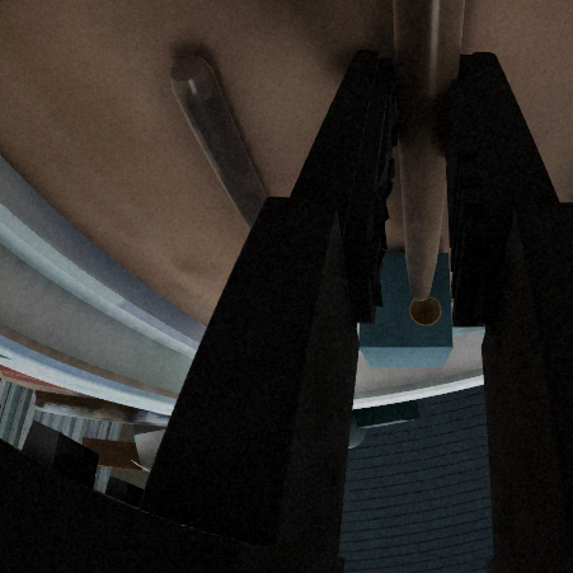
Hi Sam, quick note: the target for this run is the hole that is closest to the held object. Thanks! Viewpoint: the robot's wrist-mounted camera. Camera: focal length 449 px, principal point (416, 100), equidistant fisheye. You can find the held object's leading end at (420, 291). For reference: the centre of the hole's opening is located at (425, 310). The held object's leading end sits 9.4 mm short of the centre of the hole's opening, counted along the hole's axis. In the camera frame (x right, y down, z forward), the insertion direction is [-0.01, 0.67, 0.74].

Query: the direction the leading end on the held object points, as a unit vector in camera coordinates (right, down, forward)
[-0.01, 0.73, 0.68]
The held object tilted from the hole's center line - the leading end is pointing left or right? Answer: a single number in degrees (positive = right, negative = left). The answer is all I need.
0.8
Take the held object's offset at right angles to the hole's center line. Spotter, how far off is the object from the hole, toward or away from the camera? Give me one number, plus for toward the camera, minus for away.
-3 mm
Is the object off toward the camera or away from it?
away
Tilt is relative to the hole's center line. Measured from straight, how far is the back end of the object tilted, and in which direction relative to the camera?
4.7°, away from the camera
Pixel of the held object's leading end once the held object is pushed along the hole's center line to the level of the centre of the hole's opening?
(419, 301)
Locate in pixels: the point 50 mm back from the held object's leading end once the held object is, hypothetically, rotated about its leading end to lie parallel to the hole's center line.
(425, 210)
